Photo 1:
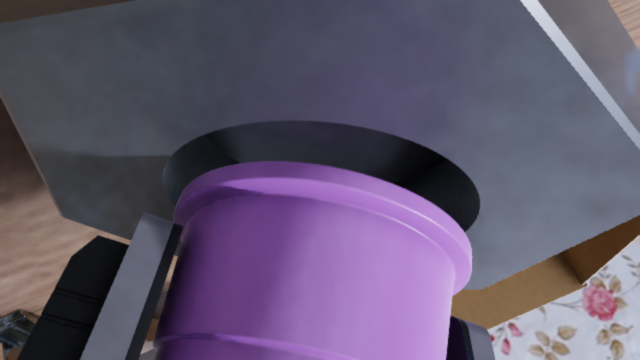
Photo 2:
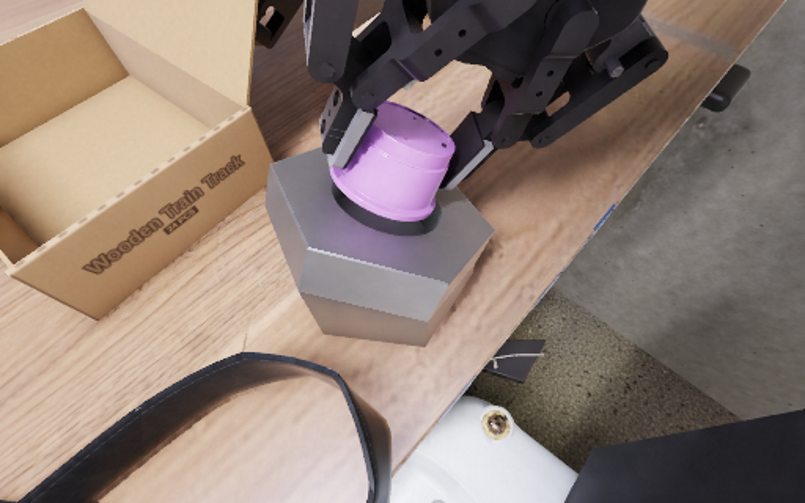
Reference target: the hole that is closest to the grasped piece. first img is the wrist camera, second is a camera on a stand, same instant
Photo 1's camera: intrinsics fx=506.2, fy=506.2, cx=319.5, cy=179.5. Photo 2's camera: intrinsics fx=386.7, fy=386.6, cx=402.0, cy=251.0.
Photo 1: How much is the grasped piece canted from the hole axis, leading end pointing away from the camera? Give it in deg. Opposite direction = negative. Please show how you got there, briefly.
If it were straight, the grasped piece would be seen about 69° from end-on
It's seen about 66° from end-on
Its tail end leans 69 - 66 = 3° closer to the camera, so its leading end points farther from the camera
So: 3

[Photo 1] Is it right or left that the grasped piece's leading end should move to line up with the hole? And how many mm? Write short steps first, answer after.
Leading end at (321, 243), hole at (319, 209)
Gap along the axis ≈ 5.0 mm
Pushed straight in, it lands at (323, 220)
Its miss has a component of 5.0 px right
Scale that way ≈ 5.0 px/mm
Offset = 5.0 / 5.0 = 1.0 mm
So: left, 1.0 mm

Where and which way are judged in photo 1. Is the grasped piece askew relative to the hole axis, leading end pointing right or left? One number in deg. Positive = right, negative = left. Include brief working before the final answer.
Leading end at (321, 243)
20 mm back along its center line: (301, 344)
If it were straight, that would be at (311, 347)
The difference has a component of 10.0 px left
At about 5.54 px/mm, that's 10.0 / 5.54 = 1.8 mm
Its tail end leans asin(1.8 / 20) = 5° that way, so its leading end points right
So: 5

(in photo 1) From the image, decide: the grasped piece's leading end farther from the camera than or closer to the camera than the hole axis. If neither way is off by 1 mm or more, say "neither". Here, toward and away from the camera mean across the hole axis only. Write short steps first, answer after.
Photo 1: leading end at (321, 243), hole at (319, 209)
Photo 2: leading end at (383, 184), hole at (388, 198)
Let g be the gap along the axis, d the offset away from photo 1's camera, and s the offset to the right in photo 1
s ≈ 1.0 mm
In photo 1 it looks 6.8 mm out along the axis: 0.91 g + 0.42 d = 6.8
In photo 2 it looks -4.8 mm across the axis (right is positive): -0.76 d - 0.65 s = -4.8
Solving: g = 5.0 mm, d = 5.5 mm
So: farther
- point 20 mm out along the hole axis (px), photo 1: (309, 311)
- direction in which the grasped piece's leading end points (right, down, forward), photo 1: [0.18, -0.84, 0.52]
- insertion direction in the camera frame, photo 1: [0.09, -0.88, 0.47]
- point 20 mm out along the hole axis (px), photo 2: (399, 165)
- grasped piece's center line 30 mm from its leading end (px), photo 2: (407, 133)
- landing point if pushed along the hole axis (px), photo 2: (380, 192)
